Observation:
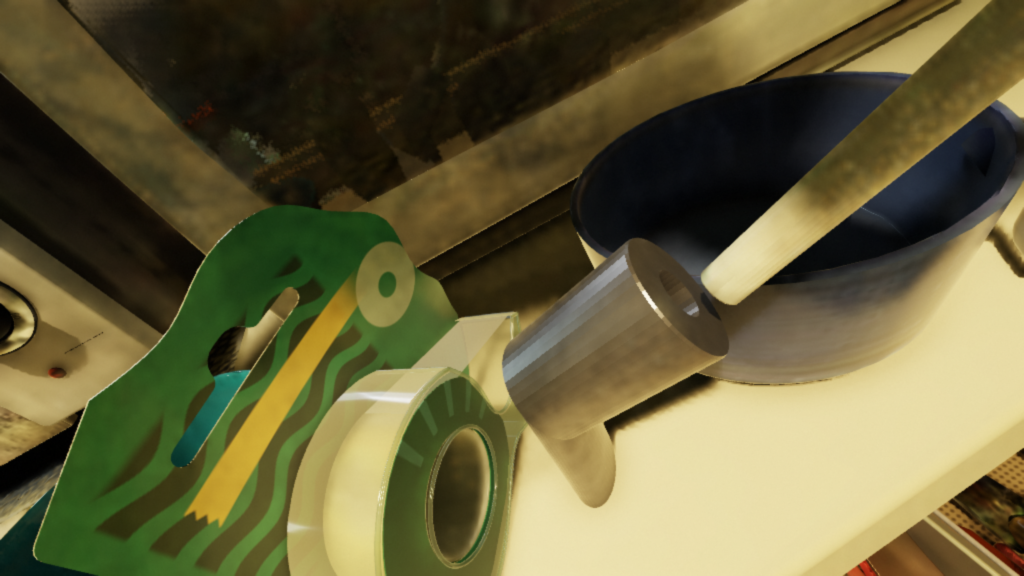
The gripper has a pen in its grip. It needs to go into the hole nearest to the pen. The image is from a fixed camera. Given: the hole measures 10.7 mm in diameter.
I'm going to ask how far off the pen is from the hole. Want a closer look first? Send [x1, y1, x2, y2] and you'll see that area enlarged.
[600, 130, 850, 380]
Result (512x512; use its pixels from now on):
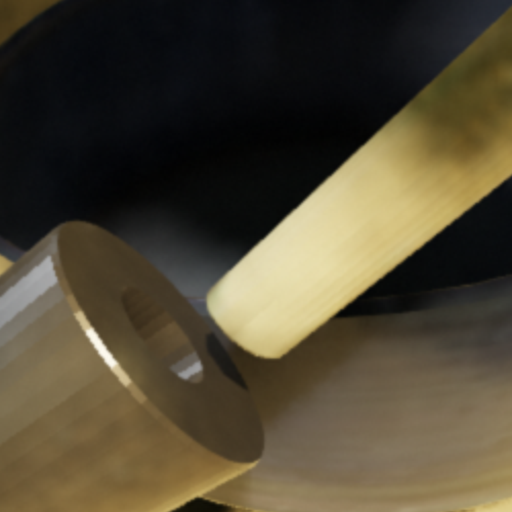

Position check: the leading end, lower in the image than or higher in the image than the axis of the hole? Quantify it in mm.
3 mm lower

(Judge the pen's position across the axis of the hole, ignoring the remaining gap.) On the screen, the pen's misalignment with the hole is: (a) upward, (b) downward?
(b) downward
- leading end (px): (242, 324)

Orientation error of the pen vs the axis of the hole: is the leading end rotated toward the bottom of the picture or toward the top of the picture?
down
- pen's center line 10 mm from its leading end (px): (334, 245)
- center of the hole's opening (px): (162, 333)
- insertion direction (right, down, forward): [-0.59, 0.58, 0.57]

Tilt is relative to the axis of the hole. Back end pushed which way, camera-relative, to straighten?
Away from the camera.
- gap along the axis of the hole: 6 mm
